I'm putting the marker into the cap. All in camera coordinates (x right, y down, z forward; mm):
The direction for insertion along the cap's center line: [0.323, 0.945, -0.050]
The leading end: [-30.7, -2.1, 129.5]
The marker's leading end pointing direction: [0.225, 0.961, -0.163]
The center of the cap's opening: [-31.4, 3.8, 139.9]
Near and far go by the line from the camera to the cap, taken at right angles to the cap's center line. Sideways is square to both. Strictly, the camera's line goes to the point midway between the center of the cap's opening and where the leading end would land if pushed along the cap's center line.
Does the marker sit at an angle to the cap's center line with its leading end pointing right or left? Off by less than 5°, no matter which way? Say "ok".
Left
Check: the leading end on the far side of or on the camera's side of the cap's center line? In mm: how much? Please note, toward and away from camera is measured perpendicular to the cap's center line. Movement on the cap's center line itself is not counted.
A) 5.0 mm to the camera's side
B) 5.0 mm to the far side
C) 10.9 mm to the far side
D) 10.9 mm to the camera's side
D
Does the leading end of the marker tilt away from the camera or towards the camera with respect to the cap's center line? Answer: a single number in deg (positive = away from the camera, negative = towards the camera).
-5.2
